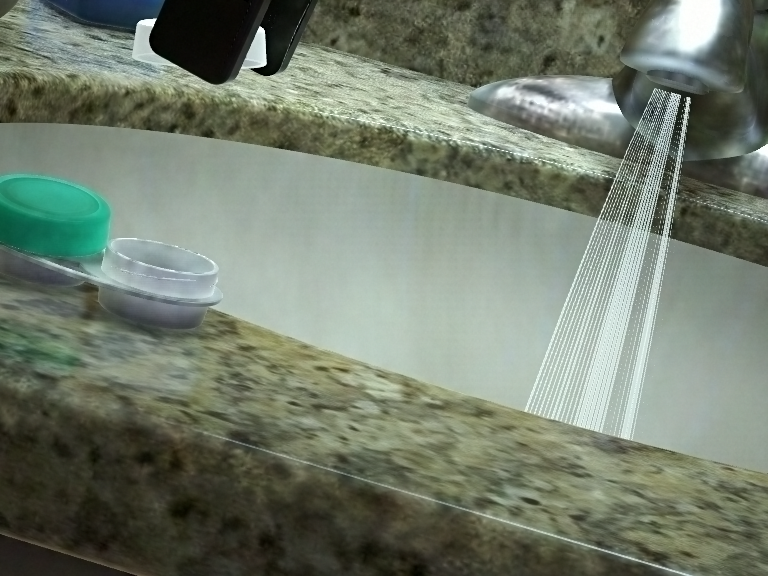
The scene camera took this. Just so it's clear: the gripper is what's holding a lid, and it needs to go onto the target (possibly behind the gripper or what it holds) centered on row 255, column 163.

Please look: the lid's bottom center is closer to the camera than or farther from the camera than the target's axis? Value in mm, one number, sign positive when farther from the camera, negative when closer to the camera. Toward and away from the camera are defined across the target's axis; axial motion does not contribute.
16.9
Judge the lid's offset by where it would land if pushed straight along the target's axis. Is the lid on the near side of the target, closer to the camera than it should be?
No
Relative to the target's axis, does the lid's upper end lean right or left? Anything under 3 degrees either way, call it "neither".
Left
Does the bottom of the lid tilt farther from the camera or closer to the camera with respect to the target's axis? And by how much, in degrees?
Closer, 4 degrees
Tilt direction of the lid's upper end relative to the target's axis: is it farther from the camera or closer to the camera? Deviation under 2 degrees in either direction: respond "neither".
Farther
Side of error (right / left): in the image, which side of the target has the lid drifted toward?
Left
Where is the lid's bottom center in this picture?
(199, 61)
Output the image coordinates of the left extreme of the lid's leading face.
(131, 57)
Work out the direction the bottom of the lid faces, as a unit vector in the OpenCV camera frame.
[-0.06, 0.98, 0.17]
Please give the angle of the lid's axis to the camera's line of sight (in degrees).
84 degrees
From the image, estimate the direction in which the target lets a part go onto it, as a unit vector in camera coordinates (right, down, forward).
[-0.24, 0.95, 0.22]
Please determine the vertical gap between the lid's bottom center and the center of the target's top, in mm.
43.9 mm
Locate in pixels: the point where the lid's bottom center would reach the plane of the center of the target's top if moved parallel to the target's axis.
(158, 238)
